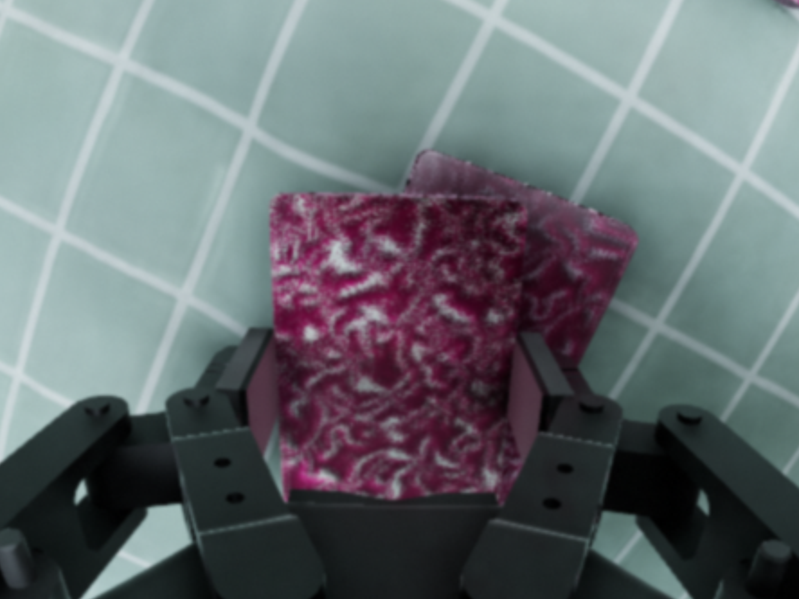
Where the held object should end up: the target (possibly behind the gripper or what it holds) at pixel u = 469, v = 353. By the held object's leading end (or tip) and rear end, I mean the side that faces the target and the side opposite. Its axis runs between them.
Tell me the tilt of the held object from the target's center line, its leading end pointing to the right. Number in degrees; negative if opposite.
1
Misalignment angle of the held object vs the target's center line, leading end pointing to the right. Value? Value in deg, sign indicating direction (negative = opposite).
1
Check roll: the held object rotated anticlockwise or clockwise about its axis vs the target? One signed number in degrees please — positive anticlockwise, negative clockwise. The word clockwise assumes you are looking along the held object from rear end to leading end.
19
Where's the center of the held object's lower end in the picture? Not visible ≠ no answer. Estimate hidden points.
(393, 370)
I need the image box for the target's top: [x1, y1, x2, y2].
[317, 152, 617, 509]
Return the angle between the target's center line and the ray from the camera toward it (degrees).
25
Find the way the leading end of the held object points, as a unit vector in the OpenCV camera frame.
[0.01, -0.27, 0.96]
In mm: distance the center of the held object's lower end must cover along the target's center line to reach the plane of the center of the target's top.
3 mm
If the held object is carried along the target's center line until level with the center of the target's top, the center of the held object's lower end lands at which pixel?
(393, 365)
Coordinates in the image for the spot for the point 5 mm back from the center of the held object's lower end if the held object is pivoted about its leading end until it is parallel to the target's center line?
(393, 379)
